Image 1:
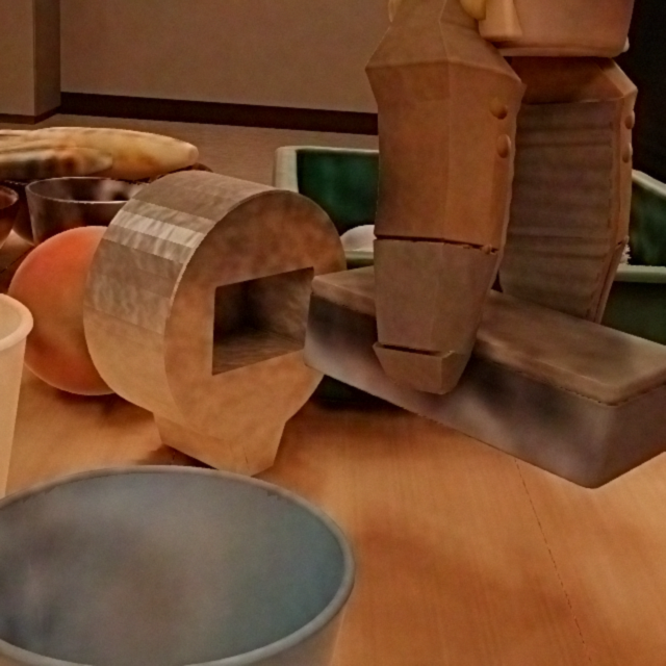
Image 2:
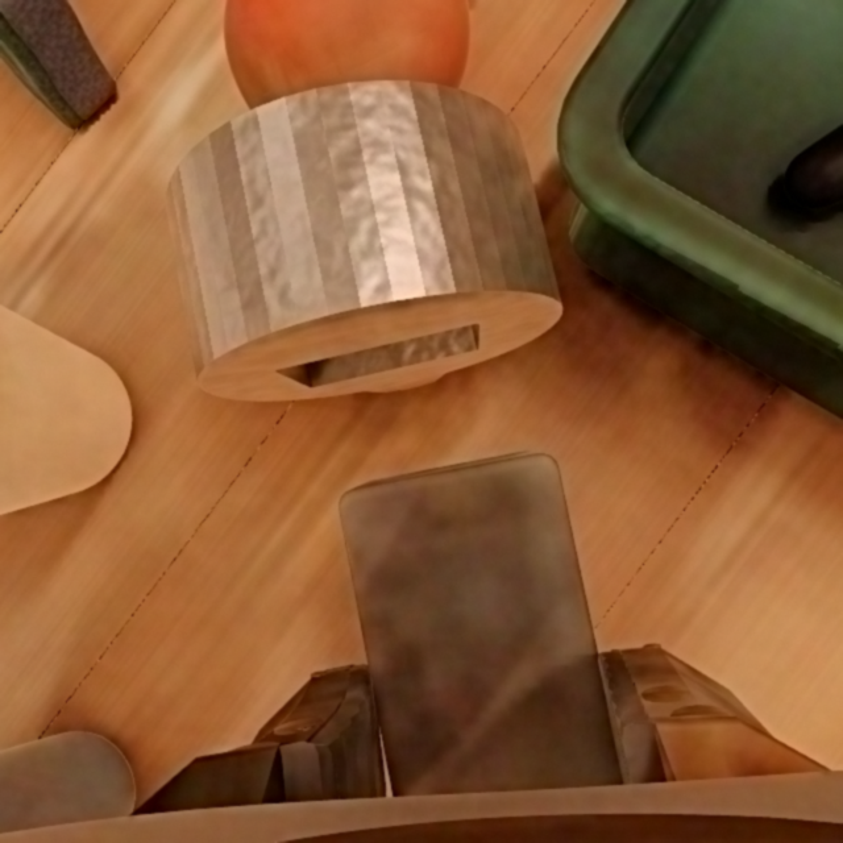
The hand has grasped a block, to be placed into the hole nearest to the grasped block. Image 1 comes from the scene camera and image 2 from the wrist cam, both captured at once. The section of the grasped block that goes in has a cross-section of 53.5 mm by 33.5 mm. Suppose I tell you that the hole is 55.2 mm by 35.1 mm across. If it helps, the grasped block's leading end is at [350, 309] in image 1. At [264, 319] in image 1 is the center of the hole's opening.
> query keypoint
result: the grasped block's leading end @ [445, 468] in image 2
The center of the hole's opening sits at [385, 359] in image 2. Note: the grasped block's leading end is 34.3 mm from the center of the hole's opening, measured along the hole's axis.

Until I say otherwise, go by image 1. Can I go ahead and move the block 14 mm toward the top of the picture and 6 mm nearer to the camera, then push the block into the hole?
No. That move goes the wrong way. Swing the block's rear end 3° toward the top of the picture, pivoting on its leading end. Shift the block 14 mm toward the bottom of the picture and 6 mm nearer to the camera. Then guide it straight in.
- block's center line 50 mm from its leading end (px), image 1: [457, 349]
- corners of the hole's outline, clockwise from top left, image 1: [214, 287], [314, 266], [309, 347], [211, 376]
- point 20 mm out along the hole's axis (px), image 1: [302, 331]
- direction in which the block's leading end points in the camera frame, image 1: [-0.74, -0.30, 0.61]
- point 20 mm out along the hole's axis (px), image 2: [399, 426]
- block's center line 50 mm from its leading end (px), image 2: [482, 657]
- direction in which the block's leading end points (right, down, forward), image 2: [-0.19, -0.98, 0.04]
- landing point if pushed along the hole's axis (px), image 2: [418, 343]
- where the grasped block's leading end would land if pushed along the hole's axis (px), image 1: [285, 288]
